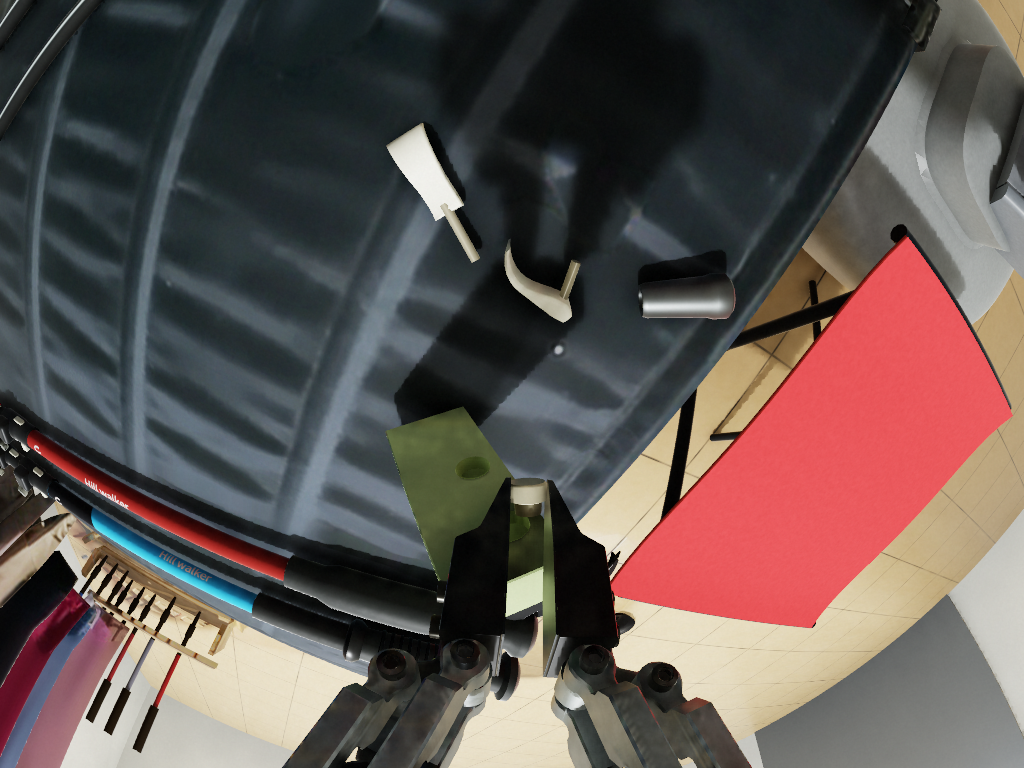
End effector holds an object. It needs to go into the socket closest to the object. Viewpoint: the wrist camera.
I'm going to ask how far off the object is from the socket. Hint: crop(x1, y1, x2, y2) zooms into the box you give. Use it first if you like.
crop(450, 430, 610, 590)
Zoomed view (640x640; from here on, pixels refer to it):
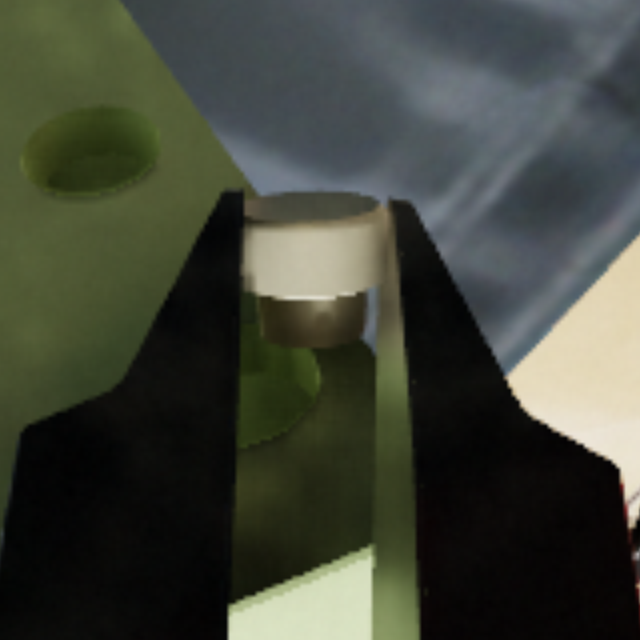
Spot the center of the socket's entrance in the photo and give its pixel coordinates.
(235, 383)
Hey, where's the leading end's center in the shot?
(313, 332)
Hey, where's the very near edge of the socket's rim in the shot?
(243, 447)
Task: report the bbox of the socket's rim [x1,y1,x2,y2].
[151, 324, 320, 447]
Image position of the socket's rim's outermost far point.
(227, 324)
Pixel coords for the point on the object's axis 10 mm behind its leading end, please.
(308, 205)
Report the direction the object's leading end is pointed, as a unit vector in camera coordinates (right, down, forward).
[0.04, 1.00, 0.00]
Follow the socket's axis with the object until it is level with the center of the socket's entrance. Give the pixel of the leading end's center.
(319, 382)
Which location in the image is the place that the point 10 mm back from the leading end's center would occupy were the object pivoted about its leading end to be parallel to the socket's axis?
(300, 236)
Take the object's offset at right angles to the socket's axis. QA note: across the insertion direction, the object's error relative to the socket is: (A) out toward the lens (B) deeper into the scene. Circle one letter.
A
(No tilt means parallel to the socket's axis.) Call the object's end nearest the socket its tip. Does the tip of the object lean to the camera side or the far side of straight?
It leans to the camera side, by 28°.
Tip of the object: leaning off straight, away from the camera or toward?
Toward
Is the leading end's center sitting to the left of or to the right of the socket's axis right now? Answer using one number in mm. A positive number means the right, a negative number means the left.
6.5
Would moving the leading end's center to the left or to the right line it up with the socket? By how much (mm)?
Left, 6.5 mm
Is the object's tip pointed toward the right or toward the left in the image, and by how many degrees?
Toward the left, 6°
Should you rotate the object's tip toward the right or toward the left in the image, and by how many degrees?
Toward the right, 6°
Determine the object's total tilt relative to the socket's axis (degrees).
28°
